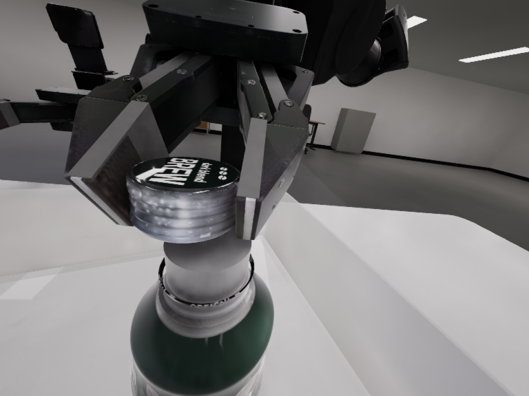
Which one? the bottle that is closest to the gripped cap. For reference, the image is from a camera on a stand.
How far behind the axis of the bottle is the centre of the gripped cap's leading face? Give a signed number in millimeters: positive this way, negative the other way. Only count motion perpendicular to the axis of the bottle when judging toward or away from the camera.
4

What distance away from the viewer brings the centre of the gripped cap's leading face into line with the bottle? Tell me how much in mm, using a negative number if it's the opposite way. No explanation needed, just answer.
-4

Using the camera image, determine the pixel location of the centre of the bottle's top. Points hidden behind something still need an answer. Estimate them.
(210, 239)

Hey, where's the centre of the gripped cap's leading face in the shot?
(191, 213)

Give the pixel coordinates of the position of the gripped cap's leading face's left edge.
(134, 214)

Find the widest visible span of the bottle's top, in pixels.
89 px

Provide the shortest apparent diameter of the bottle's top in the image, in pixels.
55 px

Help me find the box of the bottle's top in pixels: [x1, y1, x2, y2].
[163, 216, 251, 272]

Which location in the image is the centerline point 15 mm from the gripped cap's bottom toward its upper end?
(190, 177)

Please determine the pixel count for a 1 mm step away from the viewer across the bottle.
1.6

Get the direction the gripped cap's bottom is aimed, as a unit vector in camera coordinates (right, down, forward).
[-0.14, 0.90, 0.42]

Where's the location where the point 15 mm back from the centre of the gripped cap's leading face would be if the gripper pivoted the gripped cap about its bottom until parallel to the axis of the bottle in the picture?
(190, 177)

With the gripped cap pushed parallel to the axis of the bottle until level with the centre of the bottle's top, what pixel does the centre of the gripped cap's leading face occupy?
(191, 234)
